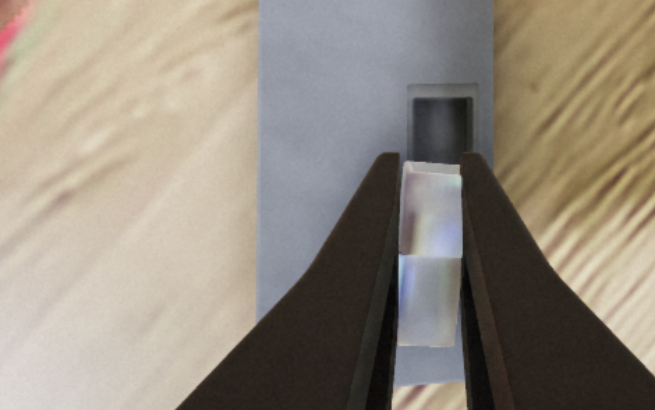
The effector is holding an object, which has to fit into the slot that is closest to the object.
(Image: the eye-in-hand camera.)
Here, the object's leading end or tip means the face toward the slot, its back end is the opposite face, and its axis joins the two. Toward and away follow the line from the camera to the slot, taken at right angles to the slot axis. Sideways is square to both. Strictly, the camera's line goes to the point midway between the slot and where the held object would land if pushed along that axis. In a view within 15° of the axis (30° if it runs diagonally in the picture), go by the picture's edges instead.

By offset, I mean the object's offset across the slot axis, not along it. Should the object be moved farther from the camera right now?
No

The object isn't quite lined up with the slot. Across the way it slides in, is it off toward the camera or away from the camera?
away

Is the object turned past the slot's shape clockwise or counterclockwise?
clockwise

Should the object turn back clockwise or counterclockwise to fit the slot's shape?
counterclockwise

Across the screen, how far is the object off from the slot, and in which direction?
8.3 mm to the left

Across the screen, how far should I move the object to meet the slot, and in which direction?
8.3 mm to the right

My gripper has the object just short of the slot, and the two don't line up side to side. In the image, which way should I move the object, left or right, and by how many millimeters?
Right, 8.3 mm

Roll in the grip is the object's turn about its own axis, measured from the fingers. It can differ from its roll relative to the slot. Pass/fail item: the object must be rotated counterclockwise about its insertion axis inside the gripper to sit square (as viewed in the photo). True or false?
True

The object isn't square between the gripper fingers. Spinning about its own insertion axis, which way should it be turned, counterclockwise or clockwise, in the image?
counterclockwise

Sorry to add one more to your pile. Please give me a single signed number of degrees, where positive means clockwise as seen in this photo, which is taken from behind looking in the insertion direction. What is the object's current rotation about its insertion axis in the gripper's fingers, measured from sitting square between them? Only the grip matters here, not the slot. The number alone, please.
6.2
